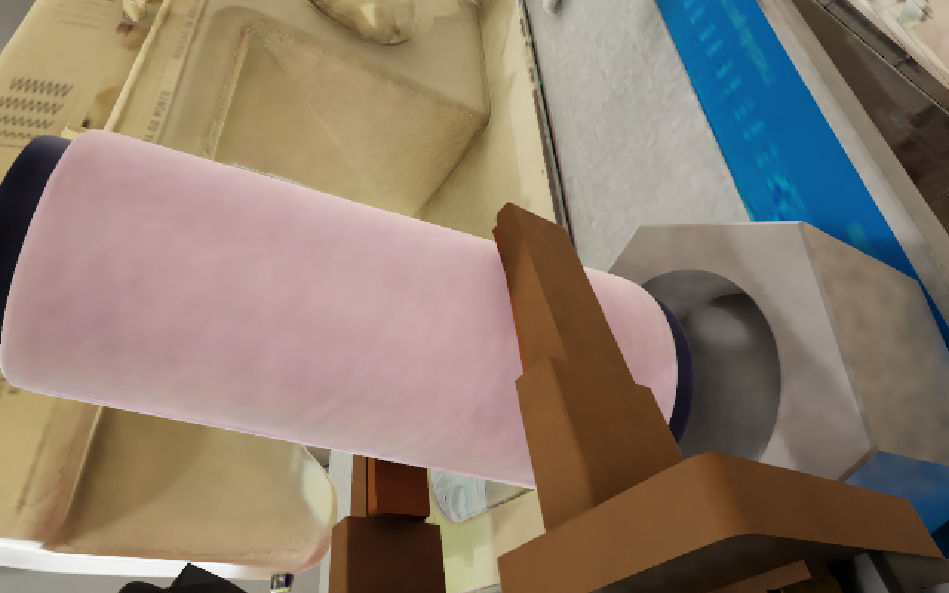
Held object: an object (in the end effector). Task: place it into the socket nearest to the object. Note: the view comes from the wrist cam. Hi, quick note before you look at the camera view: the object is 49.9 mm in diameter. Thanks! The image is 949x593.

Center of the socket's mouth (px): (665, 385)
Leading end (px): (611, 388)
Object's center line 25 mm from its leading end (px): (525, 367)
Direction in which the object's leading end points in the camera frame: [0.85, 0.25, 0.47]
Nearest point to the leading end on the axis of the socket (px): (662, 384)
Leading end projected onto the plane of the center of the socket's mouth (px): (614, 388)

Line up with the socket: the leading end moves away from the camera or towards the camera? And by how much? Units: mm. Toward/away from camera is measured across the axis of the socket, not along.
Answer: 14.8 mm towards

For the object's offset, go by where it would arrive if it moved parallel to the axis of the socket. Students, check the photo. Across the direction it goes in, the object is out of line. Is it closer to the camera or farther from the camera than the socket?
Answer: Farther

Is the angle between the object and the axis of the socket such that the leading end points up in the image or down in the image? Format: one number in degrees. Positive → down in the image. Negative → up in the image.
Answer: 1

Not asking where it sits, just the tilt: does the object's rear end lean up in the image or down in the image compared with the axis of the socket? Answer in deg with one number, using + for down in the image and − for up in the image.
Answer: -1
